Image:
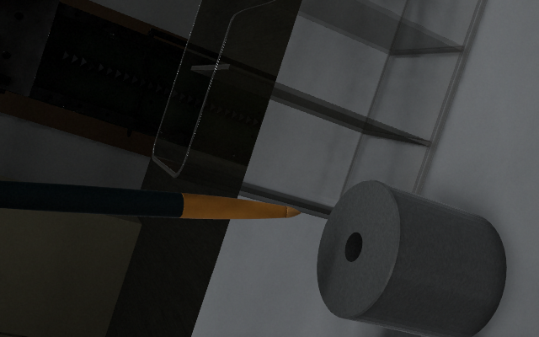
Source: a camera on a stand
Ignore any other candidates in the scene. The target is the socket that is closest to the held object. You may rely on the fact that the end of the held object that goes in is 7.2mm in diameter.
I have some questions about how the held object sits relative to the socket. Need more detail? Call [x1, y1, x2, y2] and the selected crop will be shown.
[220, 137, 420, 337]
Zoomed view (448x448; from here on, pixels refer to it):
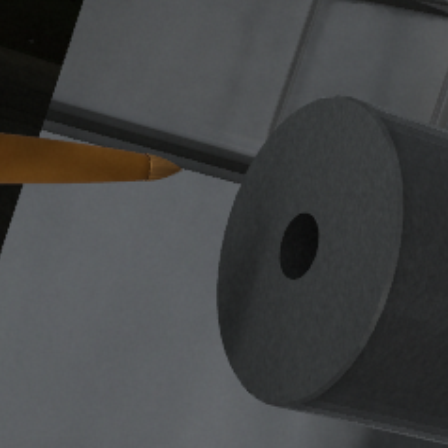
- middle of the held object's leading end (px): (182, 169)
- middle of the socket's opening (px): (298, 246)
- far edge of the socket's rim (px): (281, 240)
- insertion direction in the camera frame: [0.88, 0.28, 0.38]
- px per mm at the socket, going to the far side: 3.7
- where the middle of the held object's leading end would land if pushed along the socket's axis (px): (290, 201)

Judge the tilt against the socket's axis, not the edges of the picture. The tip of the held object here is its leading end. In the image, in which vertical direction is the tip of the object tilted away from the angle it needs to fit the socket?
Up

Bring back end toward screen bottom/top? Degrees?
Toward screen top, 11°

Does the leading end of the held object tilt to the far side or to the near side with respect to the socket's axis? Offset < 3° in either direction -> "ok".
far side

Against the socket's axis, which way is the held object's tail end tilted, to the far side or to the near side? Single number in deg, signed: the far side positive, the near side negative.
-6

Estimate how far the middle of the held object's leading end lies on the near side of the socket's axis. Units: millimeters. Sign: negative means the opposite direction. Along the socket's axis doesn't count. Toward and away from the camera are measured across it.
-5.6
